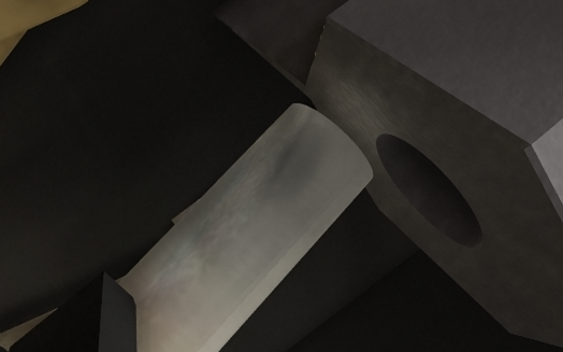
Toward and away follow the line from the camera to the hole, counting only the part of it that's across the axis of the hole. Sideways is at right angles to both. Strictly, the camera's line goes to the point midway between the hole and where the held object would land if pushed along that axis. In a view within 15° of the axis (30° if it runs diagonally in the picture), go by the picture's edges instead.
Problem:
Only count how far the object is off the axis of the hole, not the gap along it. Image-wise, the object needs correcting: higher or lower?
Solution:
Lower

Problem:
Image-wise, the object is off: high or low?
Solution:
High

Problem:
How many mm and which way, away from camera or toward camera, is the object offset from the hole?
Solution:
5.6 mm away from the camera.

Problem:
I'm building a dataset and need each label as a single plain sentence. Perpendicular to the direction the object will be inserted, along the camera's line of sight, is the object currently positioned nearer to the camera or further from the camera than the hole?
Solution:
It is positioned further from the camera.

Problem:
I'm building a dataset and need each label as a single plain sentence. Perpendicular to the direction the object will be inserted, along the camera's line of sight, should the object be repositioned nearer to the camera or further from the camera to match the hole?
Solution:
It should be repositioned nearer to the camera.

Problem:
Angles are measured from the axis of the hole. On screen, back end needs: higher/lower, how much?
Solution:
Higher, 9°
